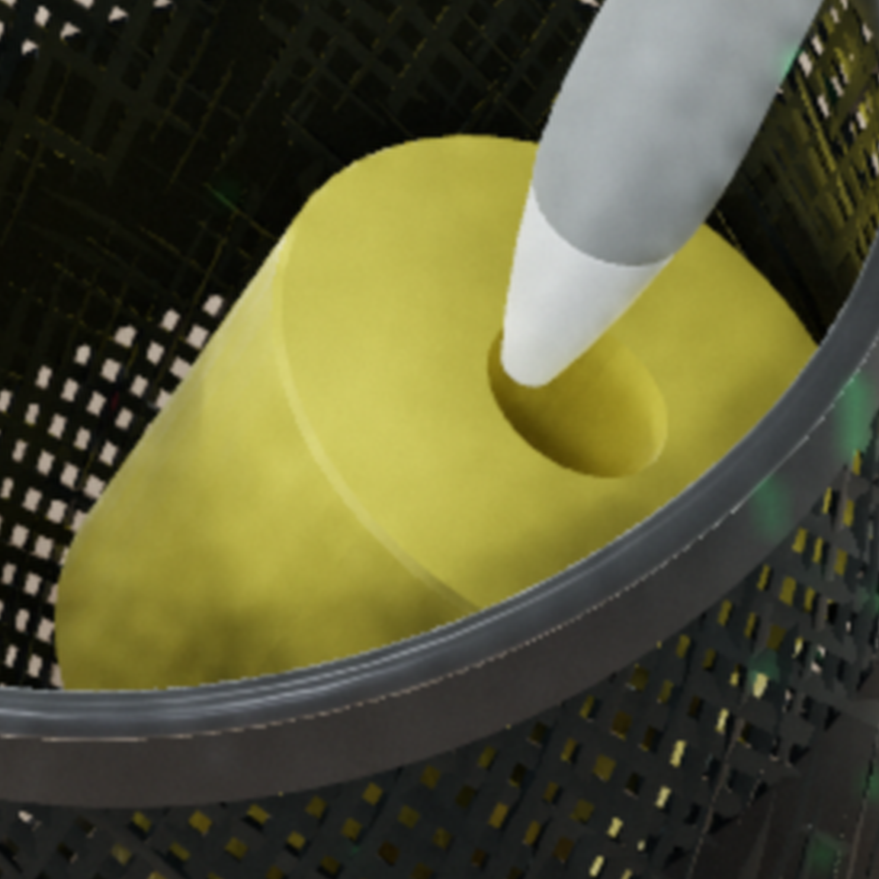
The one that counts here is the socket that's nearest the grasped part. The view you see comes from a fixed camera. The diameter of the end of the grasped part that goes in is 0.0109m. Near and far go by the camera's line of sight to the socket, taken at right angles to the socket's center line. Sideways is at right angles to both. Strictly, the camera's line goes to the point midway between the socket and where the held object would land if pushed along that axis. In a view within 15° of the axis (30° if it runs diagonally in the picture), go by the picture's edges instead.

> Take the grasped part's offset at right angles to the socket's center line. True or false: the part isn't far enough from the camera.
True
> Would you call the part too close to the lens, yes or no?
Yes
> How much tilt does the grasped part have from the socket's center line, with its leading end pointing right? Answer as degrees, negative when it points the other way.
7
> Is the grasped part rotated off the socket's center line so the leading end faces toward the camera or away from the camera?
Away
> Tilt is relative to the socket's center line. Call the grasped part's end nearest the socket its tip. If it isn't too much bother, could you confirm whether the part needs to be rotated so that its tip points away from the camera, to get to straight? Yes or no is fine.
No
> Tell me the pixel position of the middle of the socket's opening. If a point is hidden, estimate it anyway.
(577, 394)
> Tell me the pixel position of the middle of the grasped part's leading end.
(527, 365)
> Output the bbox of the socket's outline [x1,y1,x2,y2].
[486, 313, 667, 478]
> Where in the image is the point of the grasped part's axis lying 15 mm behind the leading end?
(608, 208)
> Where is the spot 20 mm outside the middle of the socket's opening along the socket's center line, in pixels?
(732, 195)
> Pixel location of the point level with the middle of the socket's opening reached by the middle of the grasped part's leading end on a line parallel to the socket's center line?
(471, 438)
